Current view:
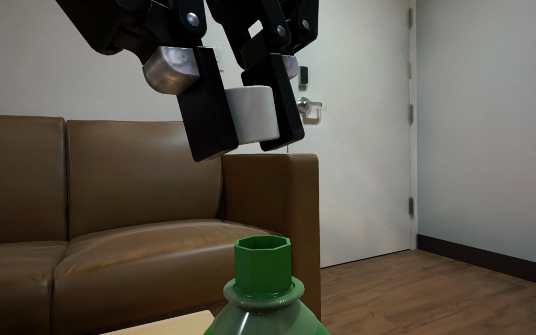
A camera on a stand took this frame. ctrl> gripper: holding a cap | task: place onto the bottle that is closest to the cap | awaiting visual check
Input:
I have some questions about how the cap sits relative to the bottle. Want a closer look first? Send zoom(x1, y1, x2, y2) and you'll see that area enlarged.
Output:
zoom(160, 50, 390, 280)
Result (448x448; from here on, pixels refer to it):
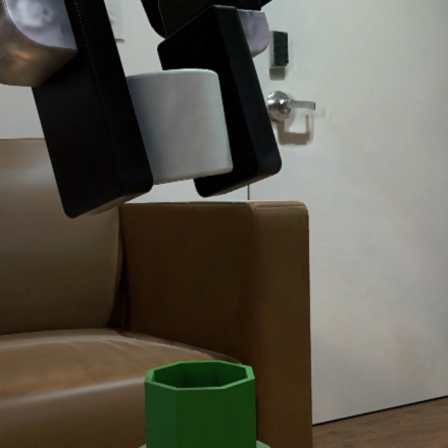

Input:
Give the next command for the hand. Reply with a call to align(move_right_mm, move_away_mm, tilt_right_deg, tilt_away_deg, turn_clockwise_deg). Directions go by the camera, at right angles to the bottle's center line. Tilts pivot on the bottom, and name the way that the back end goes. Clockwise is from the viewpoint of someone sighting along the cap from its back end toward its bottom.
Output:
align(6.6, 1.6, 8, 1, 0)
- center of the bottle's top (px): (199, 374)
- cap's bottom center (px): (162, 183)
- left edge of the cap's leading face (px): (91, 195)
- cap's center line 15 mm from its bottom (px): (150, 111)
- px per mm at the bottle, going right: 4.7
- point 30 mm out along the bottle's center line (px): (195, 234)
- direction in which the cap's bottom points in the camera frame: [0.16, 0.98, 0.07]
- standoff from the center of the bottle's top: 41.0 mm
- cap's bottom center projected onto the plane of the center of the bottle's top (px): (168, 377)
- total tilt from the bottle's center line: 8°
